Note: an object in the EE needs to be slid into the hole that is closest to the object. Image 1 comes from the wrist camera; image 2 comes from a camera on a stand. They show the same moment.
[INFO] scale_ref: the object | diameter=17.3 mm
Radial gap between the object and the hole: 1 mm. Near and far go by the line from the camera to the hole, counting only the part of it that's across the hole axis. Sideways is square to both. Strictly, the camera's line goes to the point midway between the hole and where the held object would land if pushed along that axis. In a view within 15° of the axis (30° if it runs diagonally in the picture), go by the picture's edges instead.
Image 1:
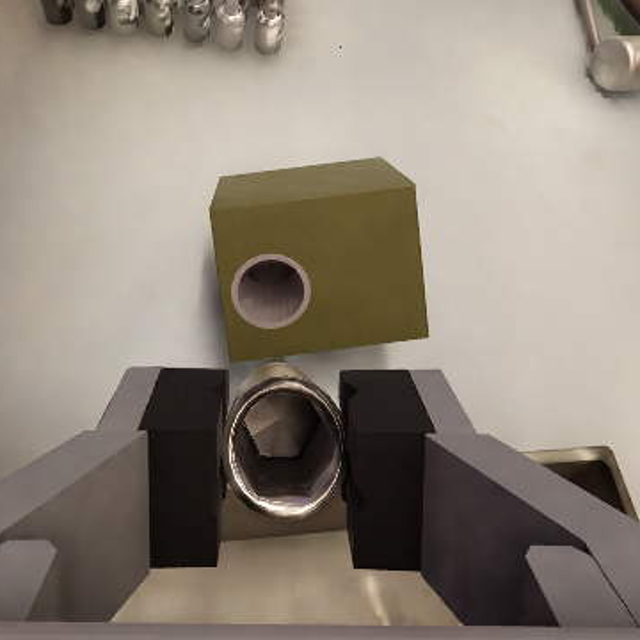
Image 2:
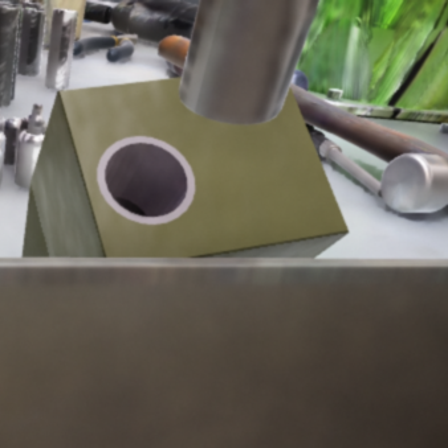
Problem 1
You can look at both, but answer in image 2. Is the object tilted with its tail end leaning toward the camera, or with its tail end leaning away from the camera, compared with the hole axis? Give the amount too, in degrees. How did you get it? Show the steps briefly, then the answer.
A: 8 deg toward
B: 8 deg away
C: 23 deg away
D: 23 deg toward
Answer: If it were straight, the object would be seen about 42° from end-on
It's seen about 65° from end-on
Its tail end leans 65 - 42 = 23° away from the camera, so its leading end points toward the camera
So: C

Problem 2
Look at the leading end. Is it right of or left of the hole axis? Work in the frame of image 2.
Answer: right

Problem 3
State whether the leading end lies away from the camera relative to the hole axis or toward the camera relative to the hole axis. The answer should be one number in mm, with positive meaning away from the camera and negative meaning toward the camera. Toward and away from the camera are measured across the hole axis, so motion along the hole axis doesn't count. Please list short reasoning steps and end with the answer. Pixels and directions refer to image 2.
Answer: Image 2: leading end at [228, 101], hole at [146, 179]
Image 1: leading end at [276, 404], hole at [270, 291]
Let g be the gap along the axis, d the offset away from image 2's camera, and s the offset to the right in image 2
s ≈ 5.2 mm
In image 2 it looks 17.9 mm out along the axis: 0.55 g + 0.83 d - 0.02 s = 17.9
In image 1 it looks 23.6 mm out along the axis: 0.39 g - 0.69 d + 0.6 s = 23.6
Solving: g = 41.8 mm, d = -6.0 mm
So: -6.0

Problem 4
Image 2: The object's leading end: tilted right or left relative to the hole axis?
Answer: right
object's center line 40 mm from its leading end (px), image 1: [282, 434]
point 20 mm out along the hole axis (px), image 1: [272, 324]
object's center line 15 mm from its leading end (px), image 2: [253, 13]
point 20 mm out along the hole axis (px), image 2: [175, 131]
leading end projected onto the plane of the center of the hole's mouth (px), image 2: [153, 210]
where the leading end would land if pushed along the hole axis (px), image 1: [272, 317]
